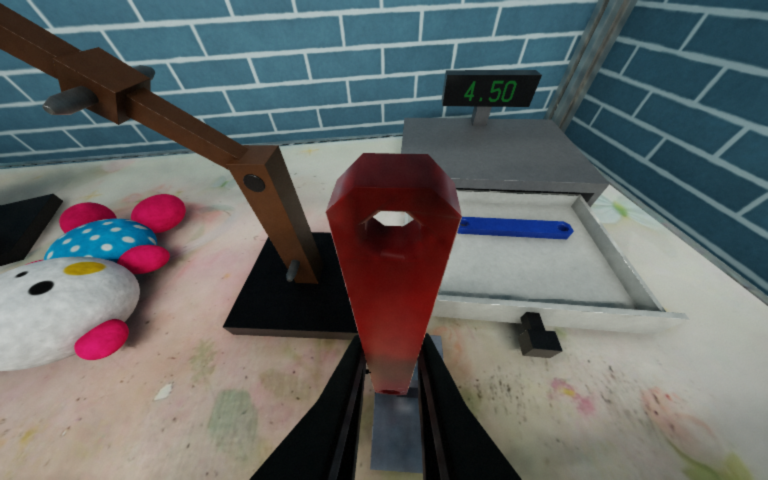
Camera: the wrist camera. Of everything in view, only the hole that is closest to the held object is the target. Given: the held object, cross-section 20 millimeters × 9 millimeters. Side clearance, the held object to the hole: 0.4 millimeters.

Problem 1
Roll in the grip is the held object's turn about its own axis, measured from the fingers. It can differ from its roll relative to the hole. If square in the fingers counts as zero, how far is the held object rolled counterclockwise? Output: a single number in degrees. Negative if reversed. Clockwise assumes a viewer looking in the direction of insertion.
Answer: -1

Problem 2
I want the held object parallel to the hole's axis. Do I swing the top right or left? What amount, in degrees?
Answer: 0°

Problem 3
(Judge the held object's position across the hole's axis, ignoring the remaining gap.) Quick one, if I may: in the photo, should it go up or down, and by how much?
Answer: Down, 1.0 mm
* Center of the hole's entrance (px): (412, 388)
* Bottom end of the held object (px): (390, 386)
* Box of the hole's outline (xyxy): [396, 379, 429, 398]
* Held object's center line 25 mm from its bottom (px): (390, 377)
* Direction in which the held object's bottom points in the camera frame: [0.02, 0.67, 0.75]
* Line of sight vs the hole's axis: 10°

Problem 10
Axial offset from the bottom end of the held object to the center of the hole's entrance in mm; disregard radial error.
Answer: Can't tell exactly from nearly end-on: roughly 0 to 13 mm. A side view would settle it.
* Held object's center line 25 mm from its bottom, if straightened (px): (390, 378)
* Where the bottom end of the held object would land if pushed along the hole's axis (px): (390, 387)
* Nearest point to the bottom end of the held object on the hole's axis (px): (412, 388)
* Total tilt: 1°
